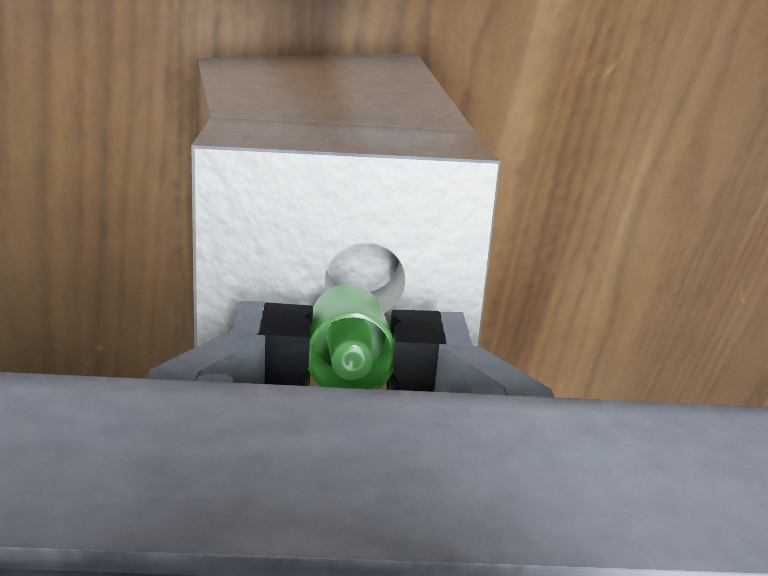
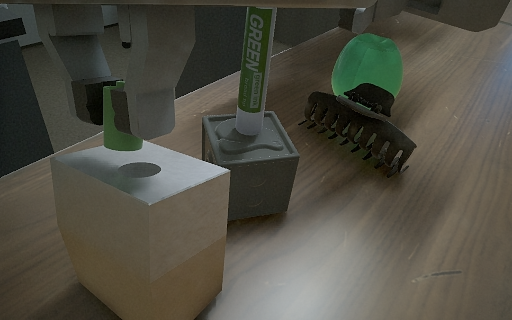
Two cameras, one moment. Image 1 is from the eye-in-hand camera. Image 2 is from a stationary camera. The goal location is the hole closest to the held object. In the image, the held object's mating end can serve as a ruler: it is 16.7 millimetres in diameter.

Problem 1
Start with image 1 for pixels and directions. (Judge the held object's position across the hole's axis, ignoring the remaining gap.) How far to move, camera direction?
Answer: 4.2 mm toward the camera.
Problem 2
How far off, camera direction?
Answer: 4.2 mm too far from the camera.
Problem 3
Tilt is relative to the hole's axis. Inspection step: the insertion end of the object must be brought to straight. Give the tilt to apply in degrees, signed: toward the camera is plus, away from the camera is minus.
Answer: 6°
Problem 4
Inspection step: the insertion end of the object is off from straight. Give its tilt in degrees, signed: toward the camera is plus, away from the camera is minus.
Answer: -6°
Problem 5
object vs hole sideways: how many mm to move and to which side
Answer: 4.8 mm, right
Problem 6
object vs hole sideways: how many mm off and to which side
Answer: 4.8 mm, left
